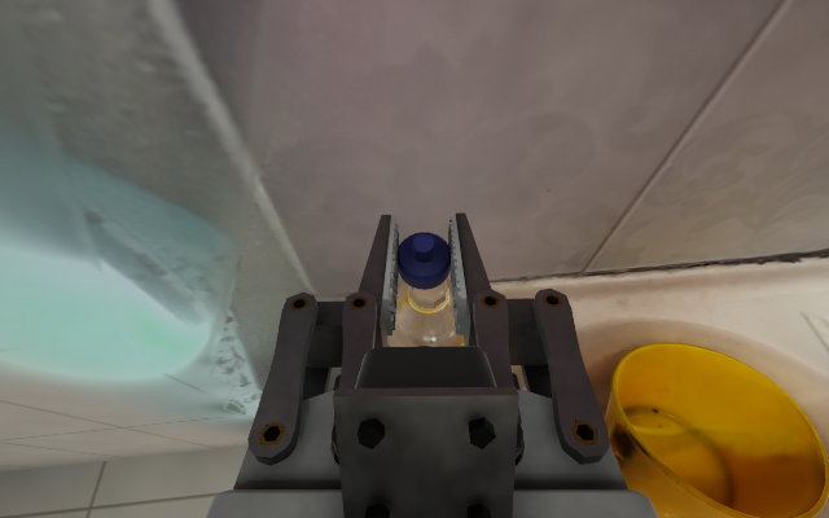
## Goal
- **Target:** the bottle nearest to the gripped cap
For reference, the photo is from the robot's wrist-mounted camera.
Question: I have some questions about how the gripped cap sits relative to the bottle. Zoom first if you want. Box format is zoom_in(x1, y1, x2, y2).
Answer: zoom_in(340, 190, 470, 320)
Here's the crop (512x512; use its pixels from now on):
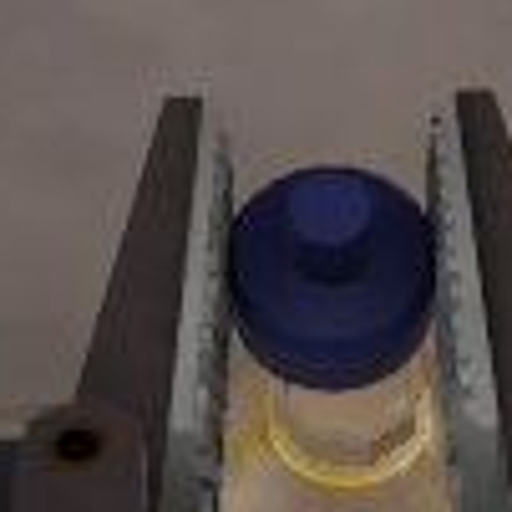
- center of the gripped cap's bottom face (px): (332, 296)
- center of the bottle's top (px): (348, 376)
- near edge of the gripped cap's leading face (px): (331, 392)
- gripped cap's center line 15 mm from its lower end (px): (330, 238)
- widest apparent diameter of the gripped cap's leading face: 206 px
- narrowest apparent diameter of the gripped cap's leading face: 186 px
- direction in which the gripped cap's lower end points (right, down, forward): [0.04, 0.45, 0.89]
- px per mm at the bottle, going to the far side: 6.9
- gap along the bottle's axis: 15 mm
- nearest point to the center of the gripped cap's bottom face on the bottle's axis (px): (350, 317)
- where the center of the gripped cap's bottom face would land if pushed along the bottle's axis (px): (332, 356)
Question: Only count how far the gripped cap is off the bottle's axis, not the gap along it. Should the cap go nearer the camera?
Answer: Yes
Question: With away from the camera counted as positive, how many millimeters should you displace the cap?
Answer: -3 mm
